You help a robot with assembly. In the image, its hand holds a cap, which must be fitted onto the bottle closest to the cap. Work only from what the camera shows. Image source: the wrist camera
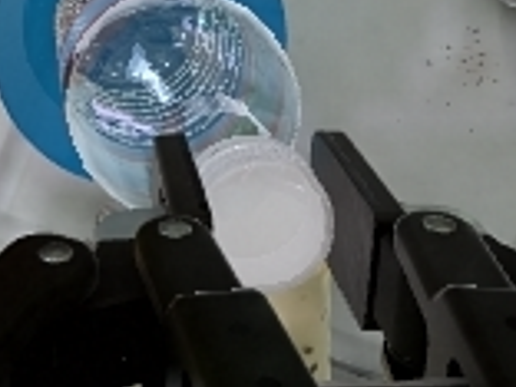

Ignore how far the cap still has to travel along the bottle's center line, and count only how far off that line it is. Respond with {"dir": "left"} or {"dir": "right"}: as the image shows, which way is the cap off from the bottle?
{"dir": "right"}

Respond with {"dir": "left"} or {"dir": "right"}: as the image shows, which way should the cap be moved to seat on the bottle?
{"dir": "left"}

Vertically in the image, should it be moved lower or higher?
Higher

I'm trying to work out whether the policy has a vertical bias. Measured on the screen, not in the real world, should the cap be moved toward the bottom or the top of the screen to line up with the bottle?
Top

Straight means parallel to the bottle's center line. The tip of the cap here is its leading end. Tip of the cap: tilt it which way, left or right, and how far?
4° to the left

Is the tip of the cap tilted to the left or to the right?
The tip is tilted to the right.
